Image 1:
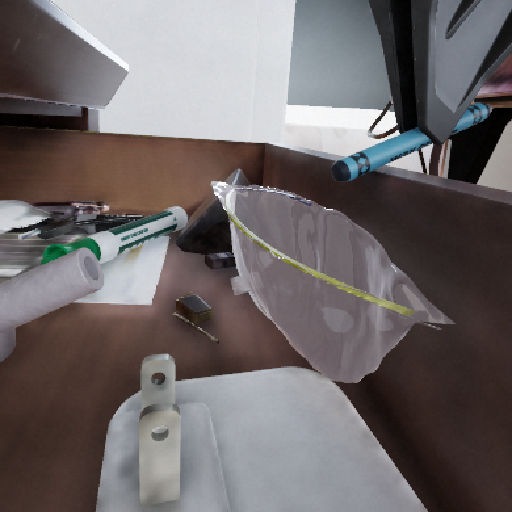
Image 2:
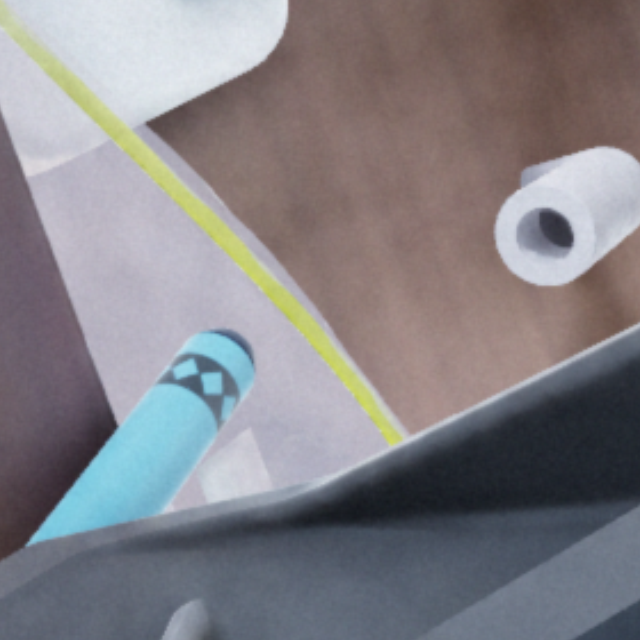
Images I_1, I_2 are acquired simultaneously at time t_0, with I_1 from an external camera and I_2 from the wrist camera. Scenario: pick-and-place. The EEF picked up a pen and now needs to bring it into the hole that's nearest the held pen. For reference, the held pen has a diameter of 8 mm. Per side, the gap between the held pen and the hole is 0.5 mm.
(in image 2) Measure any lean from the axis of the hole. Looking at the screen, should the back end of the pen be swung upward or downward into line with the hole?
upward

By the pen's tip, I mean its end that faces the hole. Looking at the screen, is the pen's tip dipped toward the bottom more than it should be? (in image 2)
No

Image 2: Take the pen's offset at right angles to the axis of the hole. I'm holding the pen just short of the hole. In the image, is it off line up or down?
up
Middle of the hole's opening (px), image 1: (91, 268)
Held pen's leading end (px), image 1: (335, 174)
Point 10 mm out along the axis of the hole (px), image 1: (118, 256)
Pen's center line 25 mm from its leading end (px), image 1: (389, 150)
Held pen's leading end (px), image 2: (231, 348)
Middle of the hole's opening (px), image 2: (544, 236)
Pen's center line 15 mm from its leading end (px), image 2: (163, 439)
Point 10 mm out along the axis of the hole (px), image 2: (523, 250)
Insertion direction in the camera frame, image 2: [0.49, -0.22, 0.84]
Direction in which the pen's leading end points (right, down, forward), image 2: [0.44, -0.53, 0.73]
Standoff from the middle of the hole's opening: 88.6 mm
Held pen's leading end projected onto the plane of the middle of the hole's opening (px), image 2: (509, 186)
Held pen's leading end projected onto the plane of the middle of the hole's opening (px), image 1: (87, 285)

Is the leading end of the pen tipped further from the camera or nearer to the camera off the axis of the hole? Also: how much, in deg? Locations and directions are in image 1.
18.8° nearer

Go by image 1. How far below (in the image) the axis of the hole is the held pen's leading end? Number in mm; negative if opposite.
4.7

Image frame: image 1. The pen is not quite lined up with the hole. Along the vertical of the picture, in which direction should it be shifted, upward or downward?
Upward
